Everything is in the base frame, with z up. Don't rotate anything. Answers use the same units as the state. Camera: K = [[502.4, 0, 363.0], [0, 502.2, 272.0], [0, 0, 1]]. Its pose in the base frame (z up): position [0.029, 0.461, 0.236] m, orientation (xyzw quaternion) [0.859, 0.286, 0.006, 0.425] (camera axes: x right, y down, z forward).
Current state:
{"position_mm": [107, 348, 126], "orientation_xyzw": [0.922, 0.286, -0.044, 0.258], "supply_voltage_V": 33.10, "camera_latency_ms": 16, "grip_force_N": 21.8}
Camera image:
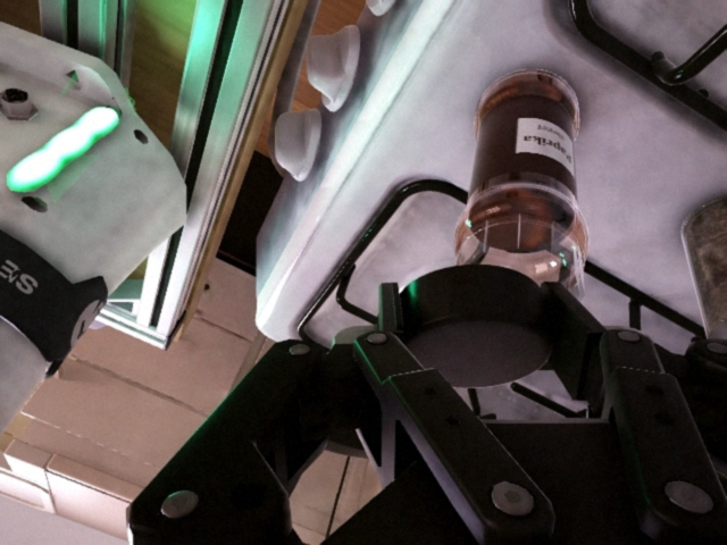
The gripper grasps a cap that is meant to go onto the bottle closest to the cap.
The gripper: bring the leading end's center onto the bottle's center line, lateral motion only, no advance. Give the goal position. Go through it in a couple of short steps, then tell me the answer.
Now at [107, 348, 126]
Move by [13, 9, 0]
x: 107 + 13 = 120
y: 348 + 9 = 357
z: 126 + 0 = 126
So: [120, 357, 126]
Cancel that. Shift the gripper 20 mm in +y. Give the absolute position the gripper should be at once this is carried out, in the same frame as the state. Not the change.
[107, 368, 126]
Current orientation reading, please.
[0.922, 0.286, -0.044, 0.258]
